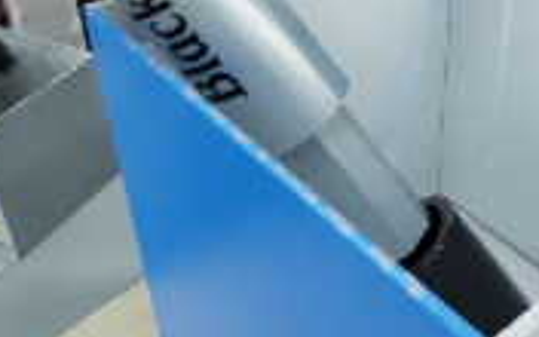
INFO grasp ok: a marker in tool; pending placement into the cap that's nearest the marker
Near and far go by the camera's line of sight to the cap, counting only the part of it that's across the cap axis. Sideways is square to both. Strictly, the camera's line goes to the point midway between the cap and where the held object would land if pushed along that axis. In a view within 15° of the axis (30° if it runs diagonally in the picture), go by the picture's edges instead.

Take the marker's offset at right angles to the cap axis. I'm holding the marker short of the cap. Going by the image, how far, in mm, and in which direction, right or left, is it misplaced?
1 mm, left
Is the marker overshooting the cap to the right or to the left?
left
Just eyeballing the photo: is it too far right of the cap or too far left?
It's too far left.
